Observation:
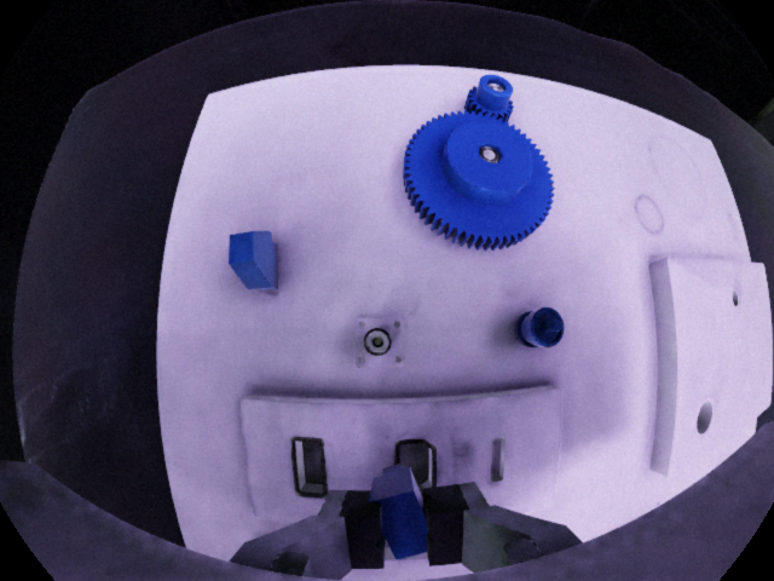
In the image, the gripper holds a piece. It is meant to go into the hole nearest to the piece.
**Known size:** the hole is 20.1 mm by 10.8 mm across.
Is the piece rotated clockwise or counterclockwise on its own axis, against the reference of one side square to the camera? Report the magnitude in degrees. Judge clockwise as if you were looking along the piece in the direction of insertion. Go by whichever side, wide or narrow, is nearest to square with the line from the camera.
16.8° counterclockwise
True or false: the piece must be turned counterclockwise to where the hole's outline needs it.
False
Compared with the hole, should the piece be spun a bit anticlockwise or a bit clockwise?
clockwise
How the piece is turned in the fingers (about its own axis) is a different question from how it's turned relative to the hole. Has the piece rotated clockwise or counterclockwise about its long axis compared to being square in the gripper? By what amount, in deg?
16.5° counterclockwise
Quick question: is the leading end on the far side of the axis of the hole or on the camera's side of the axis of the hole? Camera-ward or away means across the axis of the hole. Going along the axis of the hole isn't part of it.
far side
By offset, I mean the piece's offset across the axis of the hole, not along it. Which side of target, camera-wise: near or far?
Far.
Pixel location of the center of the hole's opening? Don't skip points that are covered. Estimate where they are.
[415, 470]
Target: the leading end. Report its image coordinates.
[401, 485]
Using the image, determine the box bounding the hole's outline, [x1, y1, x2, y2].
[399, 443, 431, 495]
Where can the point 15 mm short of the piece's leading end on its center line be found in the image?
[402, 507]
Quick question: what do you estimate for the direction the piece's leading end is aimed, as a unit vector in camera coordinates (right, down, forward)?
[0.03, 0.17, 0.98]
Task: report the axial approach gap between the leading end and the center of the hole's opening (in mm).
2.7
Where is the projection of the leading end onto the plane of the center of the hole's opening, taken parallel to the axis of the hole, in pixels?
[401, 482]
